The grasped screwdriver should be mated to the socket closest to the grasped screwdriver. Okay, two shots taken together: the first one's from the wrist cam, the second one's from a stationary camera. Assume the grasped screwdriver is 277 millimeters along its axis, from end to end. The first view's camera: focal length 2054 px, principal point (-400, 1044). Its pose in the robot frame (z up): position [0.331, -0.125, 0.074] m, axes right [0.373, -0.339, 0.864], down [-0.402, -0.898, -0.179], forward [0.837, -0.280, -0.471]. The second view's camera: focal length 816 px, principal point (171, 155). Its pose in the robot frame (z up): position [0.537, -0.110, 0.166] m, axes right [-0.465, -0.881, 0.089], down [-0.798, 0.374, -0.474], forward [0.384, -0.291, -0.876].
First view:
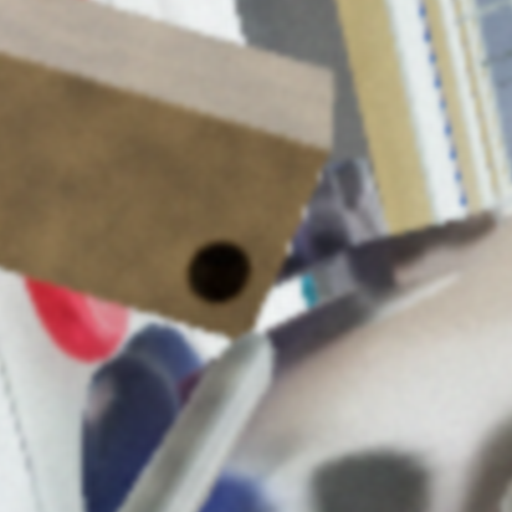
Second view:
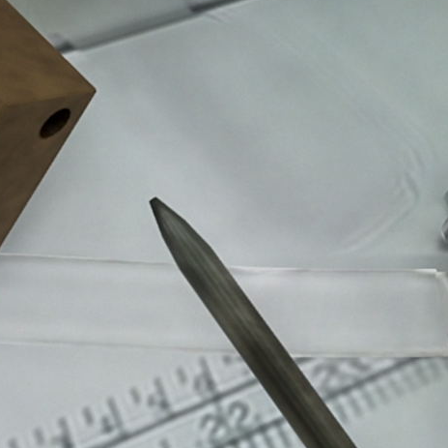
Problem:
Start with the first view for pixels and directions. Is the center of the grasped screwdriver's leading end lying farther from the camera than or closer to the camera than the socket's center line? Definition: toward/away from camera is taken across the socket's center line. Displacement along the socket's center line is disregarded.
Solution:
Closer
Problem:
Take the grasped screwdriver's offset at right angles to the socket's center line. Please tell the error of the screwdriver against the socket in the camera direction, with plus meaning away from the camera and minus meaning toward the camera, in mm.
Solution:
-1.1 mm
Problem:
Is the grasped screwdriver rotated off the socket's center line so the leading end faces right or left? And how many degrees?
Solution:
9 degrees right
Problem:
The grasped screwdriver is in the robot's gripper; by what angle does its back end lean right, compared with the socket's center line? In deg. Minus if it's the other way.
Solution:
-9
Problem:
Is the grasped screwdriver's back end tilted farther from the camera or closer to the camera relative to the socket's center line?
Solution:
Closer
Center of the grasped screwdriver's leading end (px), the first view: (260, 338)
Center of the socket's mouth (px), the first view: (218, 273)
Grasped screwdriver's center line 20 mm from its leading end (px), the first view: (225, 392)
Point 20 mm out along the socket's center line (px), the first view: (210, 333)
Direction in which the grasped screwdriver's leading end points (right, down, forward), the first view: [0.42, -0.54, 0.73]
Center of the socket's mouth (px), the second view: (55, 123)
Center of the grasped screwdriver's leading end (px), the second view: (152, 198)
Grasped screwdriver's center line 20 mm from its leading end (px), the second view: (222, 299)
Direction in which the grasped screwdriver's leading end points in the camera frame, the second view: [-0.57, -0.79, 0.23]
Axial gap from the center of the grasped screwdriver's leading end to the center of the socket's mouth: 24.1 mm
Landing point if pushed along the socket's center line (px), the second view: (58, 103)
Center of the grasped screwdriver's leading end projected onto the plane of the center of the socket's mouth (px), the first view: (267, 265)
